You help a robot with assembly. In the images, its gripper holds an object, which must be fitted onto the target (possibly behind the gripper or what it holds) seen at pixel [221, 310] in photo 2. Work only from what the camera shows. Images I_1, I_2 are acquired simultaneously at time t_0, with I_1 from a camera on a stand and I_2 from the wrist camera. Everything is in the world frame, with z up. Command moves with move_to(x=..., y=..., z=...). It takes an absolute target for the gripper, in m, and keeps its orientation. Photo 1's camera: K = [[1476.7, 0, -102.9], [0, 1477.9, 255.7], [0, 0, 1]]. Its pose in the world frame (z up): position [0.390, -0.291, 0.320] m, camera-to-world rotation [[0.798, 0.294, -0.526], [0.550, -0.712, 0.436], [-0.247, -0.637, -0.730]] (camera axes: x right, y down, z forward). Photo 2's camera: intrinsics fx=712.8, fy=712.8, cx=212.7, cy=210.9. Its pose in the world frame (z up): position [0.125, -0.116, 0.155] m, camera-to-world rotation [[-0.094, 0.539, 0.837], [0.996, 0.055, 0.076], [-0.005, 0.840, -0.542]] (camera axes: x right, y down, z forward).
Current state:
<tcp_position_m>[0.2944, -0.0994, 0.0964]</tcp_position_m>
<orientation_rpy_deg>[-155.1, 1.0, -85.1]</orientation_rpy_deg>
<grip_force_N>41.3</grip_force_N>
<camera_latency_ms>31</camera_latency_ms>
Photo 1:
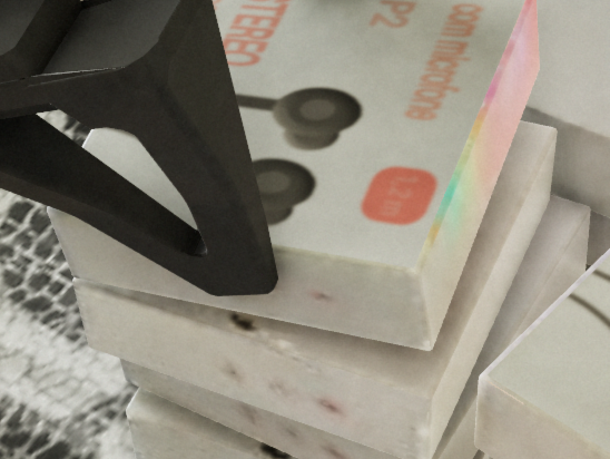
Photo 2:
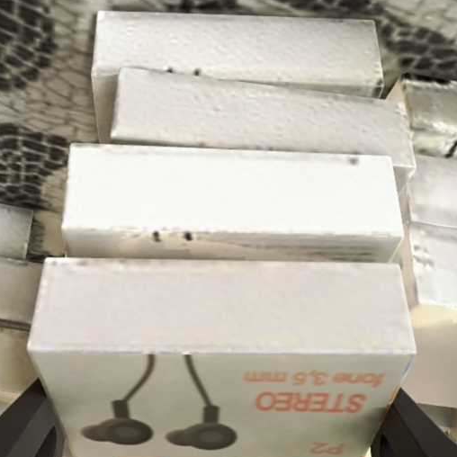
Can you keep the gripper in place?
move_to(x=0.2944, y=-0.0994, z=0.0964)

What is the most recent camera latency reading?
31 ms
